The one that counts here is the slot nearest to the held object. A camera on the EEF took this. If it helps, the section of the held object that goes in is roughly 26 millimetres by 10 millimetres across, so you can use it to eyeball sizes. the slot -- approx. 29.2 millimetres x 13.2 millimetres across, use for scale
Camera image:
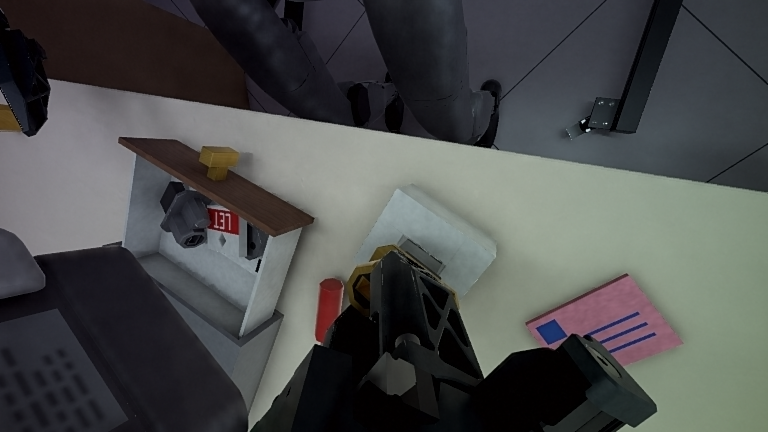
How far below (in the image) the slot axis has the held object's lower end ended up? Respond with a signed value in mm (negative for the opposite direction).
5

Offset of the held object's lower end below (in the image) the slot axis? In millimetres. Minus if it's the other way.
5

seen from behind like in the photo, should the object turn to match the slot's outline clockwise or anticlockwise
clockwise

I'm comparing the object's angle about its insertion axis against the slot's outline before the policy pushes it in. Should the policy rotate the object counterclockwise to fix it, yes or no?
No.

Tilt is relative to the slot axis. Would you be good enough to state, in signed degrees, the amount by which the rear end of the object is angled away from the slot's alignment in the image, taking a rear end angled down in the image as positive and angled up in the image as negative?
-10°

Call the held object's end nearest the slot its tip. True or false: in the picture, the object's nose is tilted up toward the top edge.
False
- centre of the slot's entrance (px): (417, 258)
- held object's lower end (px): (419, 270)
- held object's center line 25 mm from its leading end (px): (400, 277)
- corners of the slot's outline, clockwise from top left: (403, 234), (446, 265), (432, 283), (391, 252)
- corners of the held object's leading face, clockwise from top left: (406, 249), (442, 278), (433, 292), (398, 263)
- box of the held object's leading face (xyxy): [398, 249, 442, 292]
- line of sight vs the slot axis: 23 degrees
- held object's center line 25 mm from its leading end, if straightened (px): (407, 288)
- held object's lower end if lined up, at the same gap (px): (415, 262)
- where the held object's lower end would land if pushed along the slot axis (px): (422, 267)
